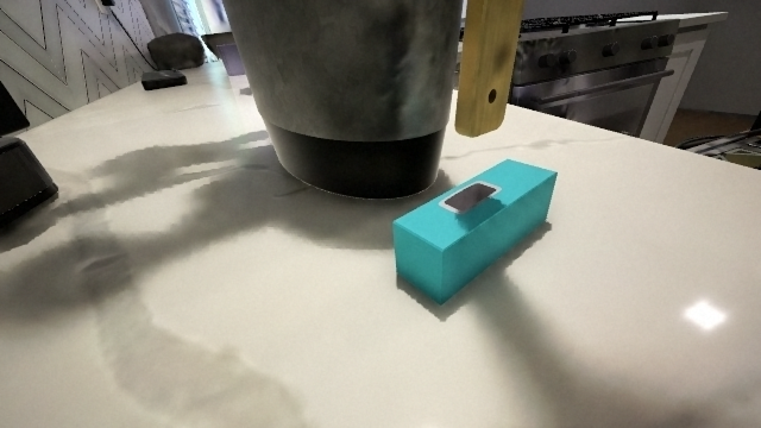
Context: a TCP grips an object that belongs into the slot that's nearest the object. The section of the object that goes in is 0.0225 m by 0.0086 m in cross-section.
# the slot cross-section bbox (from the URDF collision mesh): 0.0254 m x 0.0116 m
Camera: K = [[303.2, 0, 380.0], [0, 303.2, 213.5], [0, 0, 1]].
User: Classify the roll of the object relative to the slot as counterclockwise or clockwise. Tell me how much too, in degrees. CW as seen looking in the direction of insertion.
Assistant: 0°
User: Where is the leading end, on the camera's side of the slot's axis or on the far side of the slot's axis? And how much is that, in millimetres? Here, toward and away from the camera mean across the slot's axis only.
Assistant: camera's side, 1.3 mm
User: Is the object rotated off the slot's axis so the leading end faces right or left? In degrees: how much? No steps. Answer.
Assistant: left, 3°
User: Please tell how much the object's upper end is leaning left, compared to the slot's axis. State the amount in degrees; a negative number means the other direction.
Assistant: -3
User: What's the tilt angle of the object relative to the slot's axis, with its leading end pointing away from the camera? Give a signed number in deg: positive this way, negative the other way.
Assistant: -2
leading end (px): (477, 132)
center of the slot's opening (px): (470, 195)
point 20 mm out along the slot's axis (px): (473, 153)
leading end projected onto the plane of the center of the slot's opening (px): (472, 197)
